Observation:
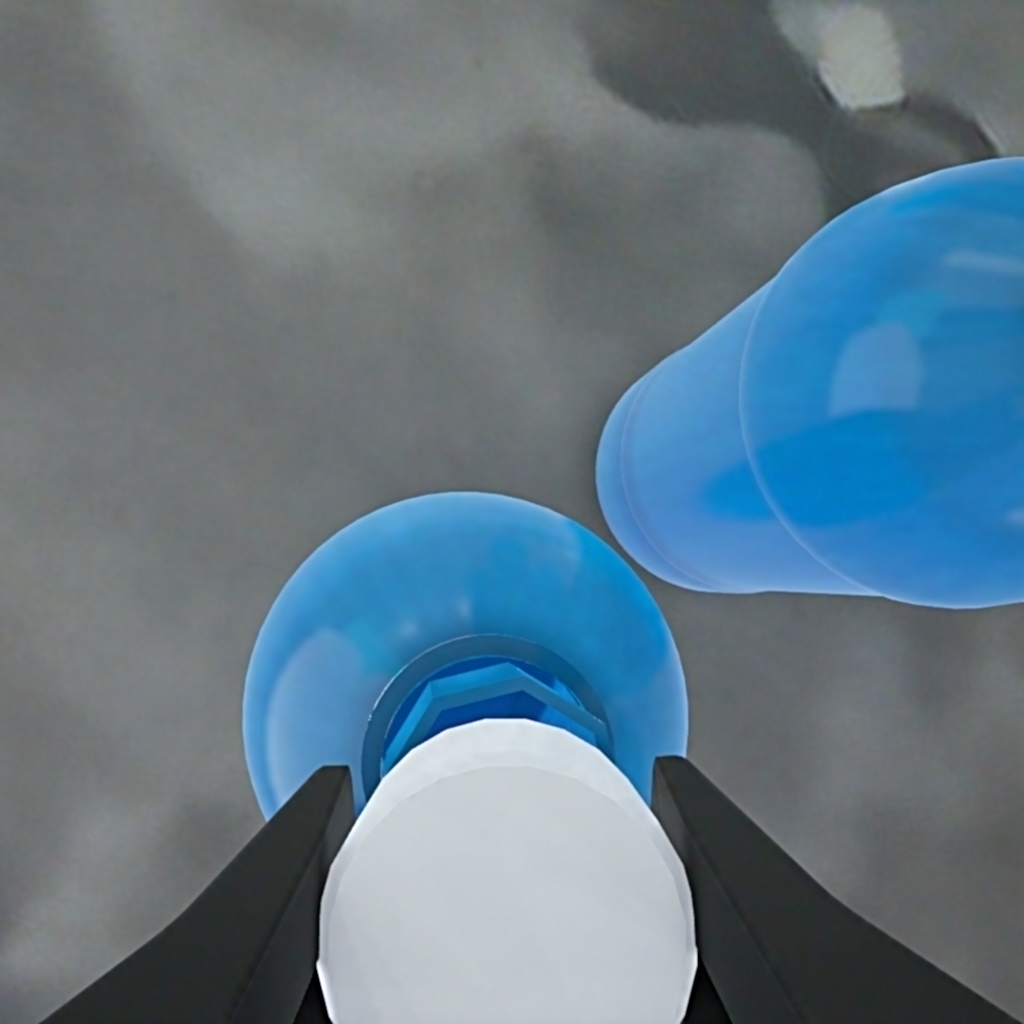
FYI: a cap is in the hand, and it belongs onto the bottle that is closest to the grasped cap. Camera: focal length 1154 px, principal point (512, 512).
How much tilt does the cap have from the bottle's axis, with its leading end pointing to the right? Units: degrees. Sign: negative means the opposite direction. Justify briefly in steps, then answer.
Leading end at (505, 874)
20 mm back along its center line: (507, 932)
If it were straight, that would be at (525, 934)
The difference has a component of 17.9 px to the left
At about 12.11 px/mm, that's 17.9 / 12.11 = 1.5 mm
Its tail end leans asin(1.5 / 20) = 4° that way, so its leading end points to the right
Answer: 4
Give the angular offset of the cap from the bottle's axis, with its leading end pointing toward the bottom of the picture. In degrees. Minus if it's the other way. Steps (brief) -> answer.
Leading end at (505, 874)
20 mm back along its center line: (507, 932)
If it were straight, that would be at (525, 934)
The difference has a component of 2.3 px toward the top of the picture
At about 12.42 px/mm, that's 2.3 / 12.42 = 0.2 mm
Its tail end leans asin(0.2 / 20) = 1° that way, so its leading end points toward the bottom of the picture
Answer: 1
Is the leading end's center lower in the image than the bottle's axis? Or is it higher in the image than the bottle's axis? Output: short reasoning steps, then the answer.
Leading end at (505, 874), bottle at (505, 798)
Gap along the axis ≈ 3.2 mm
Pushed straight on, it lands at (502, 866)
Its miss has a component of 67.5 px toward the bottom of the picture
Scale that way ≈ 9.91 px/mm
Offset = 67.5 / 9.91 = 6.8 mm
Answer: Lower
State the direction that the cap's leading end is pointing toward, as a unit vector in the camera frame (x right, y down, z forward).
[-0.01, 0.07, 1.00]
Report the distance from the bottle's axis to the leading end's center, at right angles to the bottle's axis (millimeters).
6.8 mm
